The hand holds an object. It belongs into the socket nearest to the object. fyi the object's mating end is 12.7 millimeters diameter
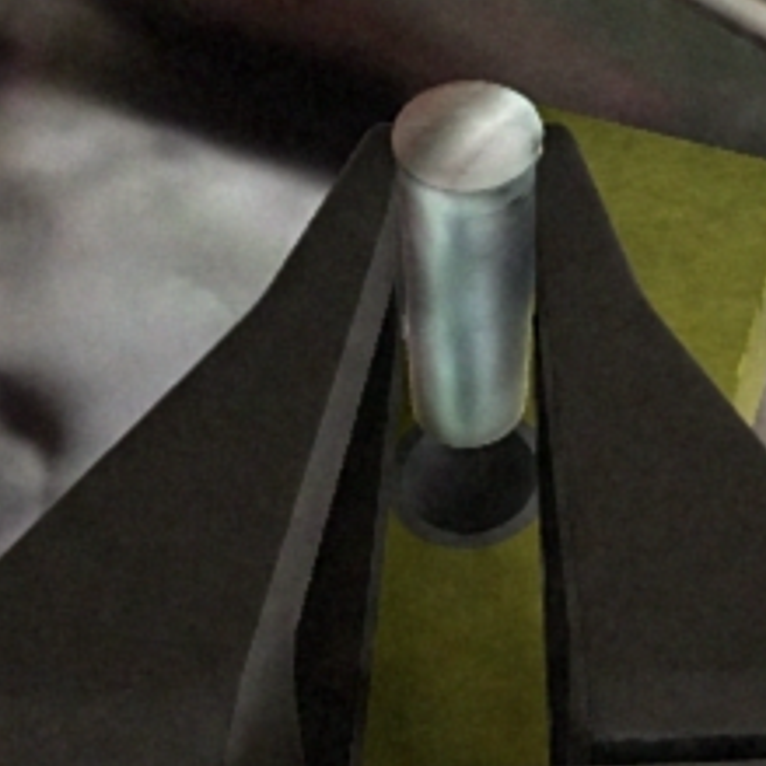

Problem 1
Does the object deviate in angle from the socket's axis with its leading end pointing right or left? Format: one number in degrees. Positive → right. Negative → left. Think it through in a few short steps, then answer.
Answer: Leading end at (469, 400)
30 mm back along its center line: (468, 211)
If it were straight, that would be at (470, 195)
The difference has a component of 1.6 px left
At about 10.6 px/mm, that's 1.6 / 10.6 = 0.2 mm
Its tail end leans asin(0.2 / 30) = 0° that way
=> 0
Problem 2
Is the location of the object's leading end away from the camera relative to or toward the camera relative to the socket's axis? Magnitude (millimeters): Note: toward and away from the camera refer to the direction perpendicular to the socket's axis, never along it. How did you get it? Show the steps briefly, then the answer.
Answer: Leading end at (469, 400), socket at (470, 474)
Gap along the axis ≈ 7.8 mm
Pushed straight in, it lands at (469, 448)
Its miss has a component of 26.1 px away from the camera
Scale that way ≈ 7.9 px/mm
Offset = 26.1 / 7.9 = 3.3 mm
=> Away, 3.3 mm
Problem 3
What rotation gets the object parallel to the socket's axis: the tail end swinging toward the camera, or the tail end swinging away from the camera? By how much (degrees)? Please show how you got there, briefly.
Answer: Leading end at (469, 400)
30 mm back along its center line: (468, 211)
If it were straight, that would be at (470, 195)
The difference has a component of 15.4 px toward the camera
At about 7.58 px/mm, that's 15.4 / 7.58 = 2.0 mm
Its tail end leans asin(2.0 / 30) = 4° that way, so its leading end points away from the camera
=> Away, 4°
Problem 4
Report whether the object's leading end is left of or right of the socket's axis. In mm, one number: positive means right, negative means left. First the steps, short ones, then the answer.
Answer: Leading end at (469, 400), socket at (470, 474)
Gap along the axis ≈ 7.8 mm
Pushed straight in, it lands at (469, 448)
Its miss has a component of 1.2 px left
Scale that way ≈ 9.44 px/mm
Offset = 1.2 / 9.44 = 0.1 mm
=> -0.1
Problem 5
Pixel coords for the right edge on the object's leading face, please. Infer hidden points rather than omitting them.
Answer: (526, 398)
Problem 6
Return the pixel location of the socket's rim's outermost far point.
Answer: (470, 418)
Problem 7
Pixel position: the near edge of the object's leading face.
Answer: (469, 450)
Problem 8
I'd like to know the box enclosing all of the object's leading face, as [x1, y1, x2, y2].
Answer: [411, 353, 526, 450]
